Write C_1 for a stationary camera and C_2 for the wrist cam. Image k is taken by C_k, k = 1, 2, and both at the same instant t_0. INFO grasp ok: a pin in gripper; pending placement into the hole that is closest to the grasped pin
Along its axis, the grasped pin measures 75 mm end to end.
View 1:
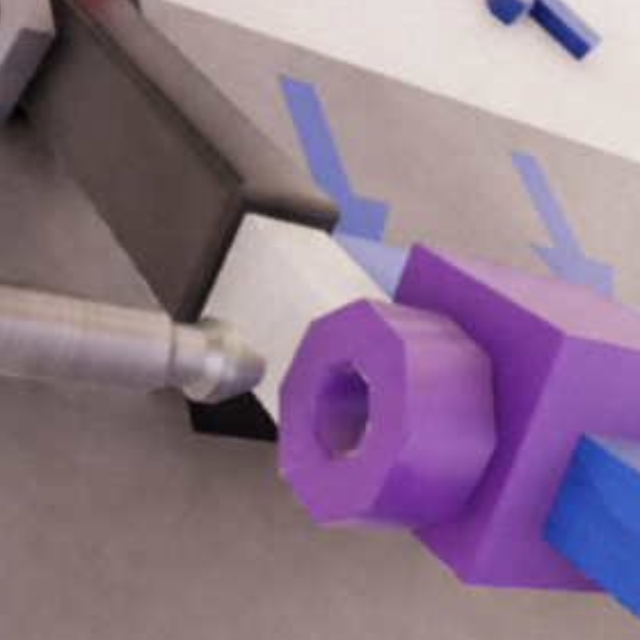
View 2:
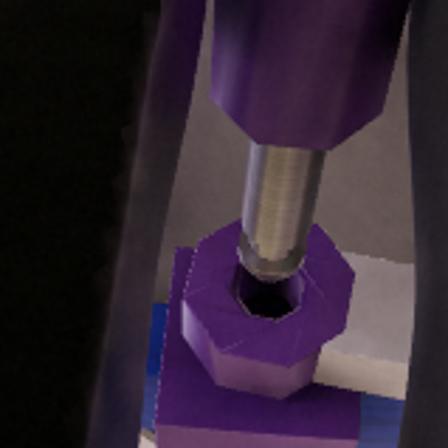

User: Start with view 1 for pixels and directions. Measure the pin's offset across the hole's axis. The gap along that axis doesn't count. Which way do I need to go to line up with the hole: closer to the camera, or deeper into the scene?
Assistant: Deeper into the scene.
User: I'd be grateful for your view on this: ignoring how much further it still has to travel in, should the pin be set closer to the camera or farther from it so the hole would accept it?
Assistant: farther
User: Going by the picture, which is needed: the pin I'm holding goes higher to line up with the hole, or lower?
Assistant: lower
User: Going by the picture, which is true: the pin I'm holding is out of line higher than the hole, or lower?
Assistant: higher
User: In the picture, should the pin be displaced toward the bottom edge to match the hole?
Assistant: Yes
